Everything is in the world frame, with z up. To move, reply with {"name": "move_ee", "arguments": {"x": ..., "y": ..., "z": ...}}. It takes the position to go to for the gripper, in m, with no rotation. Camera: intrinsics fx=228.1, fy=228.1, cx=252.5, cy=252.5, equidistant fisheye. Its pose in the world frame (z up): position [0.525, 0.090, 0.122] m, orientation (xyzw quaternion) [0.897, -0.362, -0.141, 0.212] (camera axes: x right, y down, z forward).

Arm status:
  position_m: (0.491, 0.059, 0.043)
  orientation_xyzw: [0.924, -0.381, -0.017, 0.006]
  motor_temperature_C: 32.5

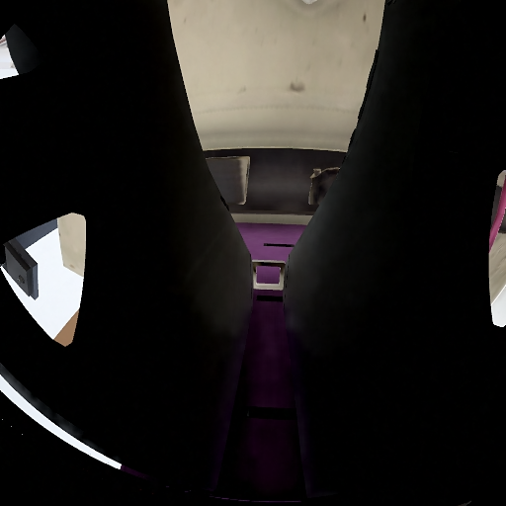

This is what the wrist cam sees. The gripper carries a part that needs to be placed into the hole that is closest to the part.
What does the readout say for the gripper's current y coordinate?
0.059 m

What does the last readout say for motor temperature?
32.5 C

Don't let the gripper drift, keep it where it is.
{"name": "move_ee", "arguments": {"x": 0.491, "y": 0.059, "z": 0.043}}

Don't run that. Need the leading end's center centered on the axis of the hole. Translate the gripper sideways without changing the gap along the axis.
{"name": "move_ee", "arguments": {"x": 0.495, "y": 0.055, "z": 0.046}}
